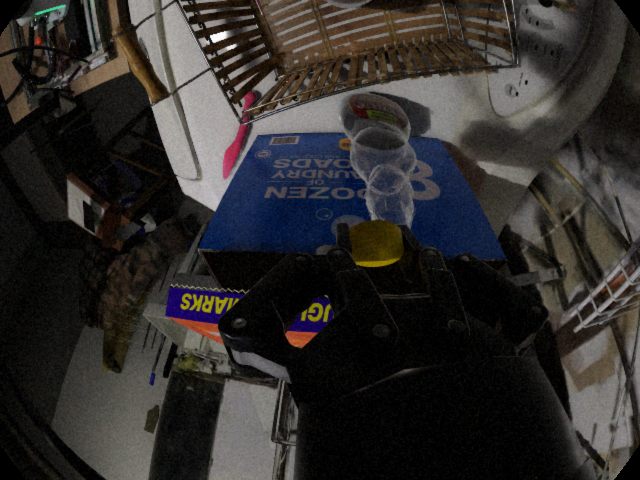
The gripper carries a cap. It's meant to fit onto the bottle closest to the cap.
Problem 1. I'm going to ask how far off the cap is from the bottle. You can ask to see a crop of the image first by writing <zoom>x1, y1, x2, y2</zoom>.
<zoom>300, 150, 430, 280</zoom>
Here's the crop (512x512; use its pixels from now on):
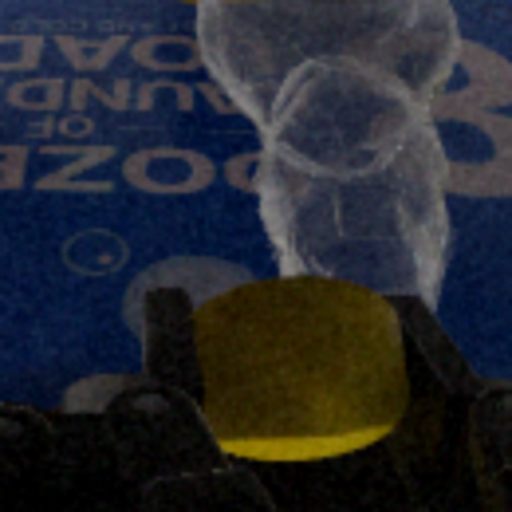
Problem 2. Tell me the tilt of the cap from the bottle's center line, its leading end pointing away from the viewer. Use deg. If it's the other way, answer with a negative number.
-14
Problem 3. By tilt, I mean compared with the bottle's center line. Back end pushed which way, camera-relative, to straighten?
Toward the camera.
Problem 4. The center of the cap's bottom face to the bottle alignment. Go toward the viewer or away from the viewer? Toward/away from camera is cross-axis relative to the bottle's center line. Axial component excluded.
Away
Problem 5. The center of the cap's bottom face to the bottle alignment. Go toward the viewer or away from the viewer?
Away
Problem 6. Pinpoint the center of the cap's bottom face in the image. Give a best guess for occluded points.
[290, 333]
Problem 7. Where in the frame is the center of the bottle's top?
[364, 294]
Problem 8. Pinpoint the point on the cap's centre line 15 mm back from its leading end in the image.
[299, 417]
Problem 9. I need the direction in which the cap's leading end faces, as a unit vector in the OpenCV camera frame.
[0.01, -0.87, 0.49]
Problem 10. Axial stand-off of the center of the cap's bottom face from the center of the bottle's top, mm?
19.3 mm
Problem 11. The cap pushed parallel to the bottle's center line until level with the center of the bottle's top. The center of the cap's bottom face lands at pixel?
[283, 252]
